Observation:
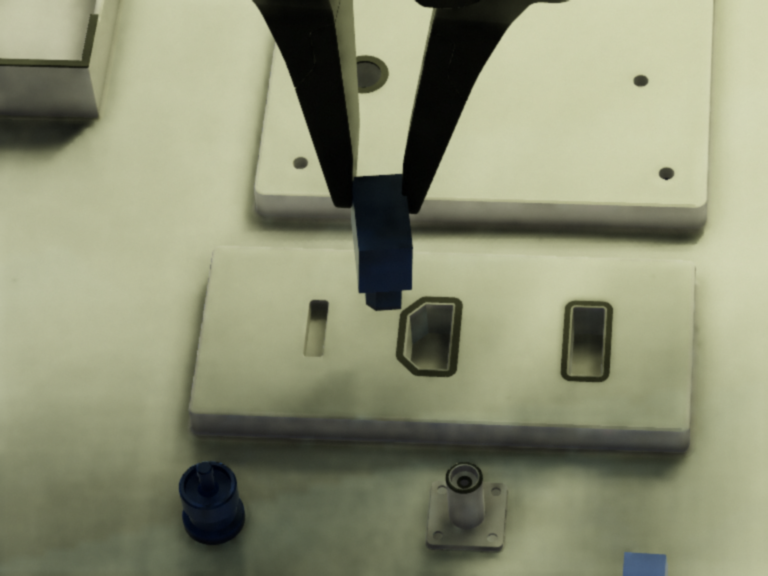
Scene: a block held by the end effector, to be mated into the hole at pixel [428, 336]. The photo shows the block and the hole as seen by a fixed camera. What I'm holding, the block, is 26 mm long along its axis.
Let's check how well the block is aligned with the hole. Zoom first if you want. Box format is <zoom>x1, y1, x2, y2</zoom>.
<zoom>240, 160, 510, 430</zoom>
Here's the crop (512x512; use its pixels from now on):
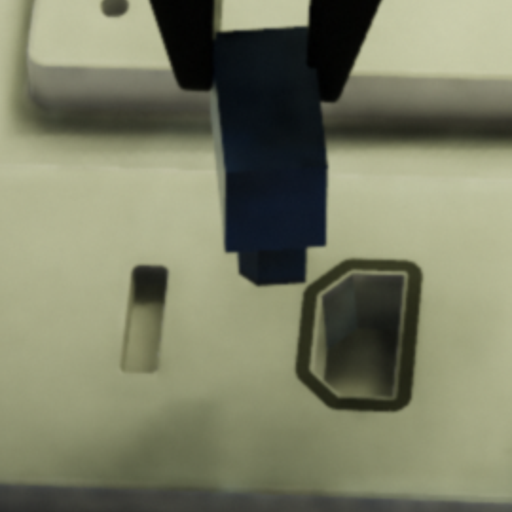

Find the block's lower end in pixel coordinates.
(267, 230)

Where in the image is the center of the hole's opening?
(357, 334)

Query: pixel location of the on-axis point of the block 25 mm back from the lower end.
(268, 104)

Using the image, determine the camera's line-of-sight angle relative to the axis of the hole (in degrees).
36.0°

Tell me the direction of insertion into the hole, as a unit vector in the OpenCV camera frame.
[0.06, 0.60, 0.80]

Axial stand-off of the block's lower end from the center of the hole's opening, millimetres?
20.7 mm

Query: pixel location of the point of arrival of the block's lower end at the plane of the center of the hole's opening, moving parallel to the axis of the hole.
(278, 329)

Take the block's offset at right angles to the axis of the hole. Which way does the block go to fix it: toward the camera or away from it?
Toward the camera, 1.8 mm.

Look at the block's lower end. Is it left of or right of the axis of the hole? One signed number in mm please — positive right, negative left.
-9.8

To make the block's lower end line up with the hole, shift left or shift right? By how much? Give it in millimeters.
Right, 9.8 mm

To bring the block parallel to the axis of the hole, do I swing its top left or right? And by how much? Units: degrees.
Left, 4.0°

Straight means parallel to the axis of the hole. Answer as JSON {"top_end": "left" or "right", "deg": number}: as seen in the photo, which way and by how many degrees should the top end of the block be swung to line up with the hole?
{"top_end": "left", "deg": 4.0}

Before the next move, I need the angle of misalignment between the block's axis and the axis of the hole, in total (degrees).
4.1°
